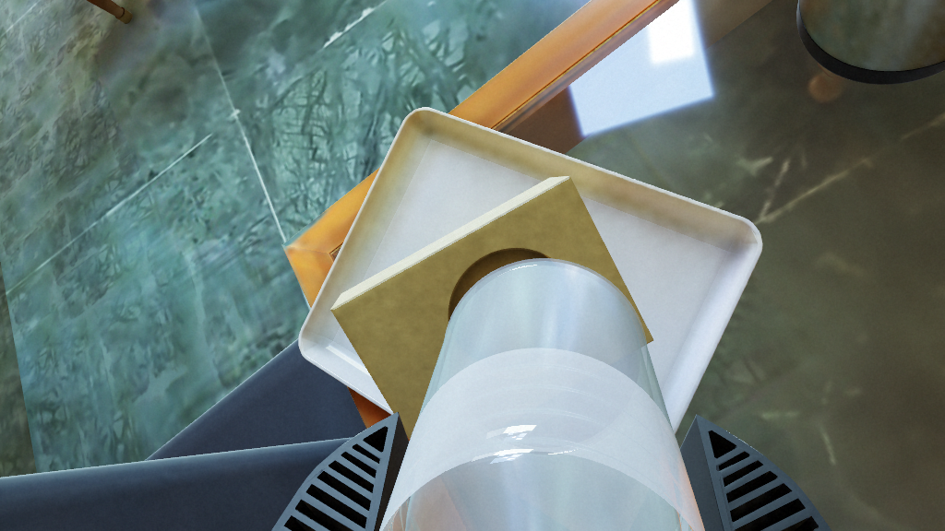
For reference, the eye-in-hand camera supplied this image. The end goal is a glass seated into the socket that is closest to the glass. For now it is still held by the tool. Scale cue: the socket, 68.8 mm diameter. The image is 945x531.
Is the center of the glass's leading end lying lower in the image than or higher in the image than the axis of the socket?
Higher
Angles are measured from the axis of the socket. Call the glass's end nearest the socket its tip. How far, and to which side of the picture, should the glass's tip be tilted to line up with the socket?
13° to the left
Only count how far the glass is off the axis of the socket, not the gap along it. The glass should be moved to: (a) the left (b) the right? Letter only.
b
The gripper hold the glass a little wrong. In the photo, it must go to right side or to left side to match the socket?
Right side
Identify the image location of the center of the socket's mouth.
[515, 314]
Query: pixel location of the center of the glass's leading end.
[543, 357]
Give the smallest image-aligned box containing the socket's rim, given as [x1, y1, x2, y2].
[448, 247, 580, 379]
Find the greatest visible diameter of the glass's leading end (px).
204 px
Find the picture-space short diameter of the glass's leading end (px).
194 px
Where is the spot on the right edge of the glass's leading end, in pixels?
[647, 361]
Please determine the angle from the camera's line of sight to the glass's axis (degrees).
17°
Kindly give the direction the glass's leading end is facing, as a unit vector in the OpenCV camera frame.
[0.12, -0.14, 0.98]
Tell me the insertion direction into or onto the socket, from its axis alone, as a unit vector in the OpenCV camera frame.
[-0.10, -0.13, 0.99]
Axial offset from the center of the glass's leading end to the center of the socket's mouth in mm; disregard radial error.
106 mm
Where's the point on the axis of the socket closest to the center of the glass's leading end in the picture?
[568, 379]
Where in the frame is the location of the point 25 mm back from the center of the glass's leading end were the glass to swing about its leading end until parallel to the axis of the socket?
[561, 381]
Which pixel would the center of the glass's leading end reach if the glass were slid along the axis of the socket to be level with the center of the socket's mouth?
[498, 300]
